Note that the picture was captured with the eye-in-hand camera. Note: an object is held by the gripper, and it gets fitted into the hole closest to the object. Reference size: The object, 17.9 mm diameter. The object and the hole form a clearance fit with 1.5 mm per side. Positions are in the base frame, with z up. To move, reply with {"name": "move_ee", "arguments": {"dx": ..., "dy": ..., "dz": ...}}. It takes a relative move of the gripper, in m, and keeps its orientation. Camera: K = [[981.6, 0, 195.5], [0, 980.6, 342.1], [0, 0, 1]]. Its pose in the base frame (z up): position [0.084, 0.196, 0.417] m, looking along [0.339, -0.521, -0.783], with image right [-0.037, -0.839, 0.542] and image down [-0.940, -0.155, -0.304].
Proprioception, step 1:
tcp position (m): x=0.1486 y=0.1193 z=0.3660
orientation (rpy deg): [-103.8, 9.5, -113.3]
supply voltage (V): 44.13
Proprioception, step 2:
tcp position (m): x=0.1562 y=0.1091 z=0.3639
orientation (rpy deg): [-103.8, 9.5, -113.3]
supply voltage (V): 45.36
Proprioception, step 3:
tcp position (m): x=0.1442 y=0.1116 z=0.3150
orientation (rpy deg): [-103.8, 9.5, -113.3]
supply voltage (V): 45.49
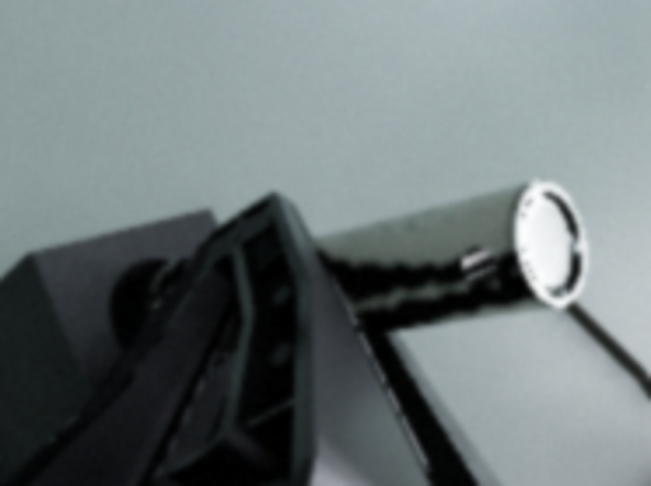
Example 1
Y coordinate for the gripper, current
0.1116
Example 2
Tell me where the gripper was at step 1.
x=0.1486 y=0.1193 z=0.3660
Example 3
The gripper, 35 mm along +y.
{"name": "move_ee", "arguments": {"dx": 0.0000, "dy": 0.0350, "dz": 0.0000}}
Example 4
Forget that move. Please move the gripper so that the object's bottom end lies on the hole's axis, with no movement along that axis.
{"name": "move_ee", "arguments": {"dx": -0.0001, "dy": 0.0023, "dz": 0.0000}}
